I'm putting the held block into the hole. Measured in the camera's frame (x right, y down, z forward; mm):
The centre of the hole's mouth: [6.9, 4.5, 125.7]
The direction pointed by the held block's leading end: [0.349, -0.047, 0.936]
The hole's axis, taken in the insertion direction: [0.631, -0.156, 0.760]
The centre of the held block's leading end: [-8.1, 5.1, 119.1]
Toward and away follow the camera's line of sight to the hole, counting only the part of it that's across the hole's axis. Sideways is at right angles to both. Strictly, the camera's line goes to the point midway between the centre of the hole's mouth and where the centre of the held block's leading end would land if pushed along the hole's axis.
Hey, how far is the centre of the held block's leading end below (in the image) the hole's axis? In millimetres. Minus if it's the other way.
-3

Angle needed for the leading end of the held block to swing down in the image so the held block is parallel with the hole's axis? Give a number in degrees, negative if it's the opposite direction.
-1

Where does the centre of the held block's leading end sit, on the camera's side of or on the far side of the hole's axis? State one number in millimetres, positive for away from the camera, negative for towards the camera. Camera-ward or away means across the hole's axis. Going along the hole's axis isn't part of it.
7

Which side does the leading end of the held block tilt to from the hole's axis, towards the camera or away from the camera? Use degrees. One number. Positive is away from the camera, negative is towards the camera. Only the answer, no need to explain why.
20
